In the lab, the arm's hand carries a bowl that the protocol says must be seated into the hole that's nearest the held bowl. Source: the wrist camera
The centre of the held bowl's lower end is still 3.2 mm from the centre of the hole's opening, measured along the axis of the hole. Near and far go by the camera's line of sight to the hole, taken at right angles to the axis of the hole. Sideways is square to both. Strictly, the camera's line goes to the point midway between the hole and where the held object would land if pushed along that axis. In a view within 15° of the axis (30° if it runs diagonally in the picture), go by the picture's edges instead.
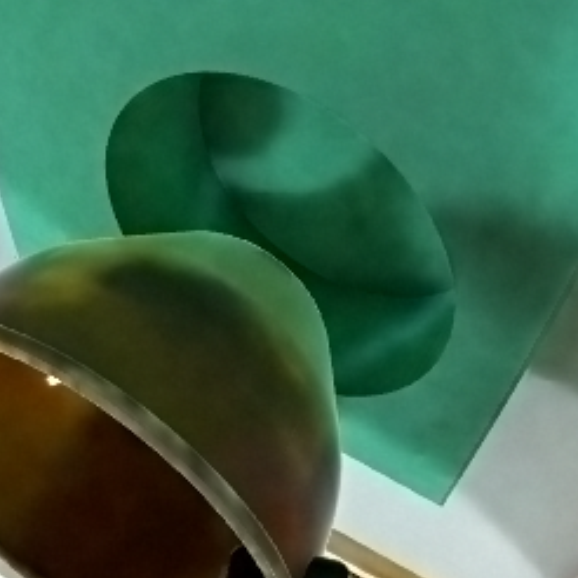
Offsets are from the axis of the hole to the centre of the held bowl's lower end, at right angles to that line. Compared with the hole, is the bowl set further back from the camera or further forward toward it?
Further back
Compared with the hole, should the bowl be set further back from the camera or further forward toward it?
Further forward
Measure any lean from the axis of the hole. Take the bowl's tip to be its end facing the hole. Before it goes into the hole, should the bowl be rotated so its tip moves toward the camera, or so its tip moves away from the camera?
It should be rotated so its tip moves toward the camera.
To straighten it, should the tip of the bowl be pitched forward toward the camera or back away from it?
The tip should be pitched forward toward the camera.
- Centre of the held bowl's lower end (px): (236, 316)
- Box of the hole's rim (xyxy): [105, 73, 454, 396]
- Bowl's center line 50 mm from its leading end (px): (67, 521)
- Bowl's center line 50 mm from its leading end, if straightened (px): (61, 534)
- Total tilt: 9 deg
